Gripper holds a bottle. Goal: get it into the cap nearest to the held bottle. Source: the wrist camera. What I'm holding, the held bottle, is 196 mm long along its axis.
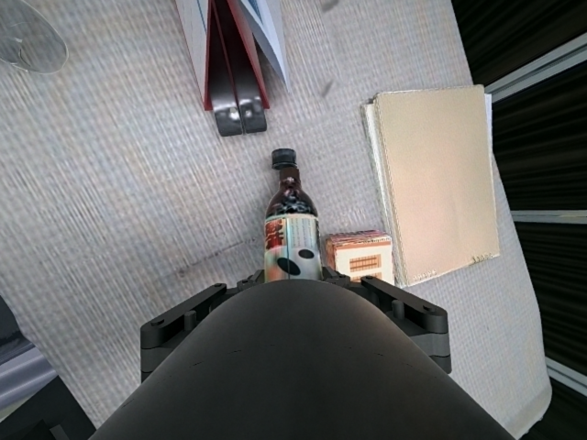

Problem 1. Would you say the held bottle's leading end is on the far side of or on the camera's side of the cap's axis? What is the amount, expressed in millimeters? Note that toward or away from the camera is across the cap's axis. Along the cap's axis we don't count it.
Unclear from this view: somewhere between 15.0 mm to the camera's side and 4.0 mm to the far side. A closer look or another angle would help.
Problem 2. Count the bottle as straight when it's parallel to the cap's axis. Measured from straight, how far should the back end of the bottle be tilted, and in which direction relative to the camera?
15°, away from the camera
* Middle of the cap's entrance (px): (284,167)
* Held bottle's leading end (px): (289,172)
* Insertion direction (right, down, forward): [-0.04, -1.00, -0.04]
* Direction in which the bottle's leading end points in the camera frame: [-0.04, -0.97, 0.22]
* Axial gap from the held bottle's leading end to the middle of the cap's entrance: 5.7 mm
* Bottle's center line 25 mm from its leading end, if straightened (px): (290,193)
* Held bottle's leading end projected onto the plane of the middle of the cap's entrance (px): (289,167)
